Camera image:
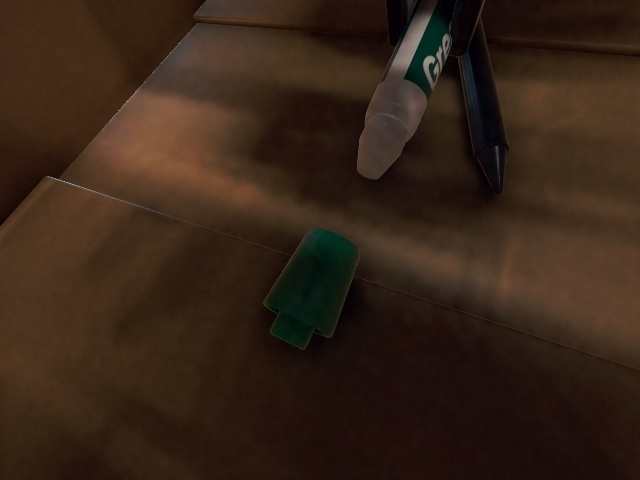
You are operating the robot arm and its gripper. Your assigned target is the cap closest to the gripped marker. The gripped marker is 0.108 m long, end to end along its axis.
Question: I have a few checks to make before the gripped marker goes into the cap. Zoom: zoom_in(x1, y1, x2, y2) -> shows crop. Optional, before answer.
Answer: zoom_in(220, 40, 470, 290)
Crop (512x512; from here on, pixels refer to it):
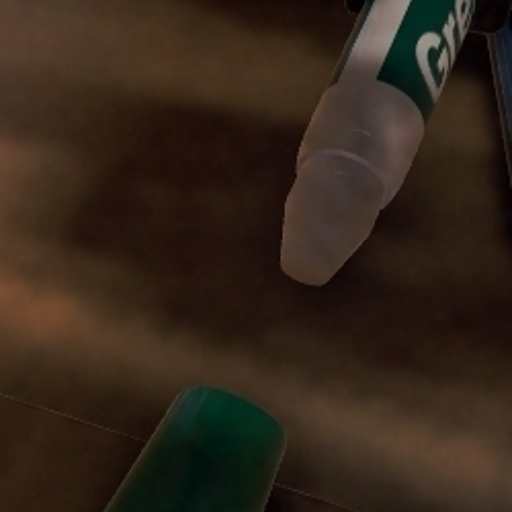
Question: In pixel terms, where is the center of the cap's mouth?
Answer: [232, 418]
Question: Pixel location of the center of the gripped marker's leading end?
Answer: [303, 272]
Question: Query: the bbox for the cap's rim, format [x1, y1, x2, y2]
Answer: [184, 388, 282, 446]
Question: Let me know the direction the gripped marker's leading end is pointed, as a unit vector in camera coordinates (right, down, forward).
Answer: [-0.41, 0.90, -0.14]
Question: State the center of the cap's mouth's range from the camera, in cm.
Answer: 7.8 cm
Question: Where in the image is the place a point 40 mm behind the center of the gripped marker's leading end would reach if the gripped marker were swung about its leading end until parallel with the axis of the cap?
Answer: [382, 108]
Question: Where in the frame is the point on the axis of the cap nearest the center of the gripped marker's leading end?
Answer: [308, 262]
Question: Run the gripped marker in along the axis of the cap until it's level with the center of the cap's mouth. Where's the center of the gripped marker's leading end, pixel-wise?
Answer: [229, 424]
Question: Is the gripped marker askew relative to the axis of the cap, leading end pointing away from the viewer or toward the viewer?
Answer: away
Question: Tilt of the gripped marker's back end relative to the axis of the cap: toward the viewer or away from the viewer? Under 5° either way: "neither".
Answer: toward
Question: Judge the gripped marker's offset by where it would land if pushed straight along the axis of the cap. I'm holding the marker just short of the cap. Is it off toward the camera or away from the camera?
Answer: It's off away from the camera.
